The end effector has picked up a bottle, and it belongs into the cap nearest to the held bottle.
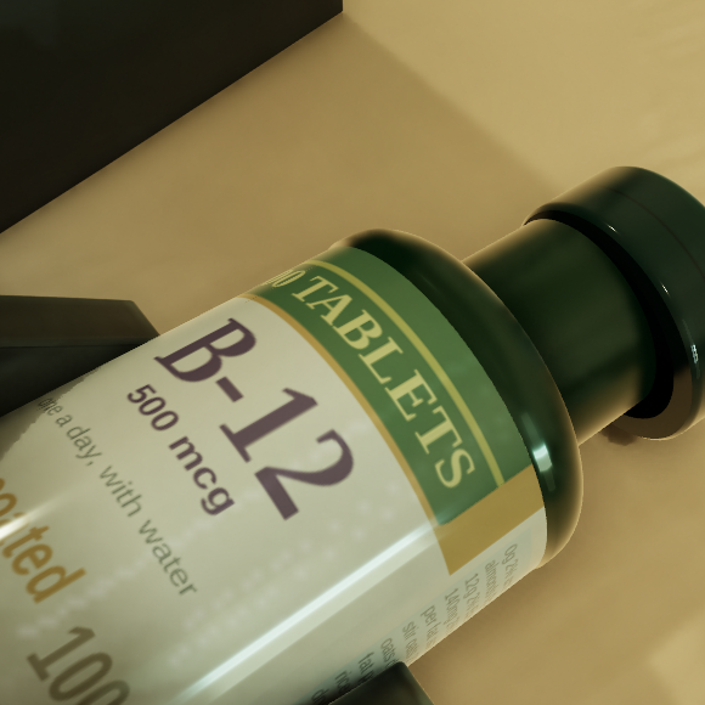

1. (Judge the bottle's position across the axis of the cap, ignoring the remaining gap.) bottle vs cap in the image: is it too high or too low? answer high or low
high

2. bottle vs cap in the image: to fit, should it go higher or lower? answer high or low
low
